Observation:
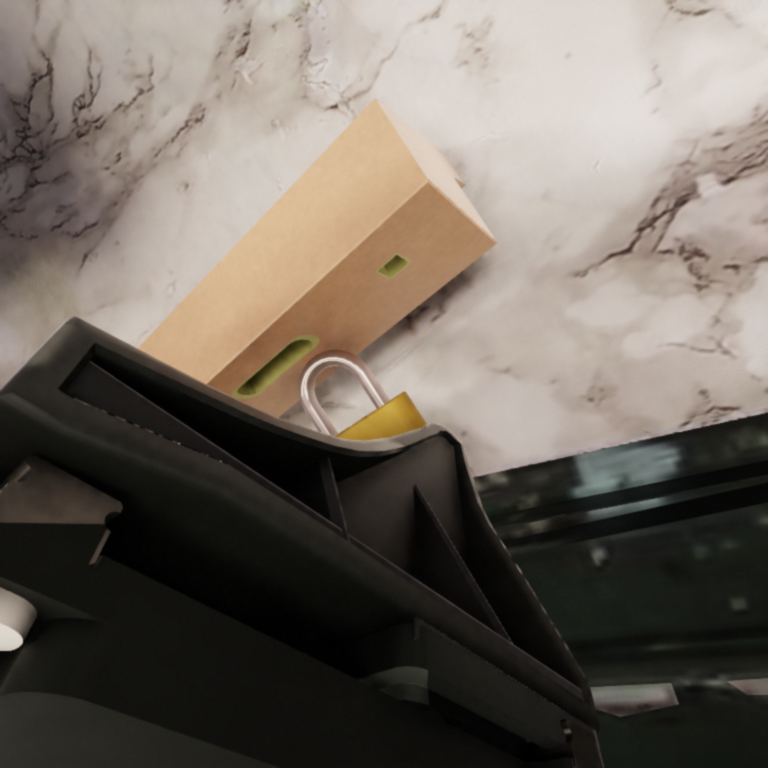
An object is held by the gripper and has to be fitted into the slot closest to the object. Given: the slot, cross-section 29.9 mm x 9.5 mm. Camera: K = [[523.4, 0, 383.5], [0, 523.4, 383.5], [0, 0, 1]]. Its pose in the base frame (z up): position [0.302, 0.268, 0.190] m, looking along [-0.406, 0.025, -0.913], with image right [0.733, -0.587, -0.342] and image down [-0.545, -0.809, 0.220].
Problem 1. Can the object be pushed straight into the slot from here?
No. Tilt the object's rear end 9° left and 19° closer to the camera, pivoting on its leading end. Turn it 7° counterclockwise, as seen from its rear end. Move the object 12 mm left and 2 mm closer to the camera. Then guide it straight in.
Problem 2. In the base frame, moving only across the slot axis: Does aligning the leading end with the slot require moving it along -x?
Yes
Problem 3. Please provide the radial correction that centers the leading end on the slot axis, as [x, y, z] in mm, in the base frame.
[-9.0, 3.2, 8.4]
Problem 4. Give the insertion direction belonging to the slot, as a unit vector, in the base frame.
[0.00, 0.93, -0.36]
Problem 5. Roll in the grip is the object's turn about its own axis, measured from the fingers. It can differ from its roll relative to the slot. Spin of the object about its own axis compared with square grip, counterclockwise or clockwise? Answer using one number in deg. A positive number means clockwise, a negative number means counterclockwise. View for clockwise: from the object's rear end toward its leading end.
9
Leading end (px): [314, 356]
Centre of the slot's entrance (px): [274, 368]
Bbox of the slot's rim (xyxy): [238, 339, 313, 395]
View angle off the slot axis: 63°
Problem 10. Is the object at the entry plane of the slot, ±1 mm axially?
Yes
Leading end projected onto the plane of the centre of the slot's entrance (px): [314, 355]
